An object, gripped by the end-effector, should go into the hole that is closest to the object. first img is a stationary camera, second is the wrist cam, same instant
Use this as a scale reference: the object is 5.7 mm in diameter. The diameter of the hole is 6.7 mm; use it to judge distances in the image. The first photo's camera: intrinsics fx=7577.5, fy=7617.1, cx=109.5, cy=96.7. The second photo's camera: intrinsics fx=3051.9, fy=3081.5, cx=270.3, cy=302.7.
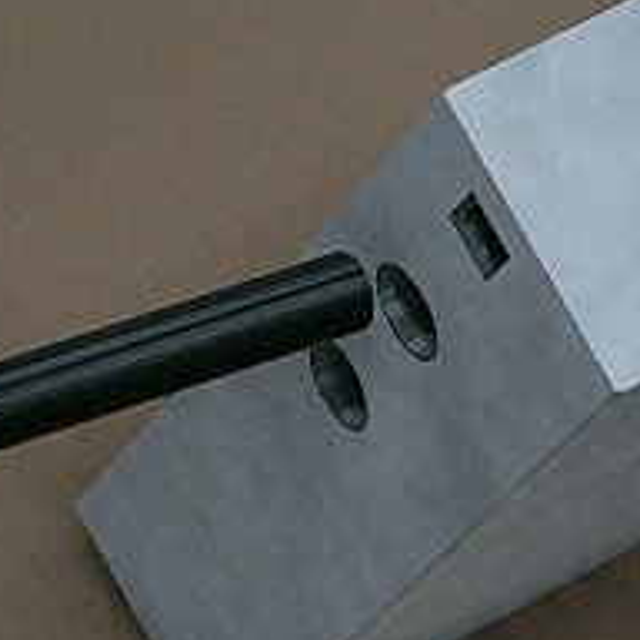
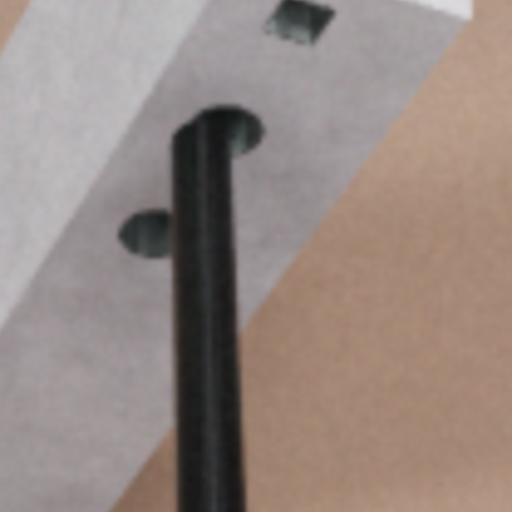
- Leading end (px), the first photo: (348, 291)
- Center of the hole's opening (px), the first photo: (407, 312)
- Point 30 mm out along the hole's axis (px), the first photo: (45, 493)
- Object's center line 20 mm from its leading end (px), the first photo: (118, 367)
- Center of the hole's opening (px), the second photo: (225, 131)
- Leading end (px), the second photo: (200, 145)
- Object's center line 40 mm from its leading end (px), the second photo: (208, 423)
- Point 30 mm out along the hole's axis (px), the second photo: (230, 385)
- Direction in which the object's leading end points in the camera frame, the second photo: [-0.04, -0.62, 0.78]
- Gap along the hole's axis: 3 mm
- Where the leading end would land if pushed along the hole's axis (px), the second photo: (200, 117)
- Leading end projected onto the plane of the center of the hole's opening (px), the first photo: (389, 271)

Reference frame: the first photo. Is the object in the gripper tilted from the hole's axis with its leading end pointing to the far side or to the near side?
Far side

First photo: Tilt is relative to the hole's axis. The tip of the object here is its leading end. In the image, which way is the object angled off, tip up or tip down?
Tip down

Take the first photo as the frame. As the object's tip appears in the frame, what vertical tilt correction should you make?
Tip tilted up

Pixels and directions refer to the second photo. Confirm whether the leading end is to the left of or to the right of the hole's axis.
Left

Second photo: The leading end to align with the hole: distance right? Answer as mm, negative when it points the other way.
2
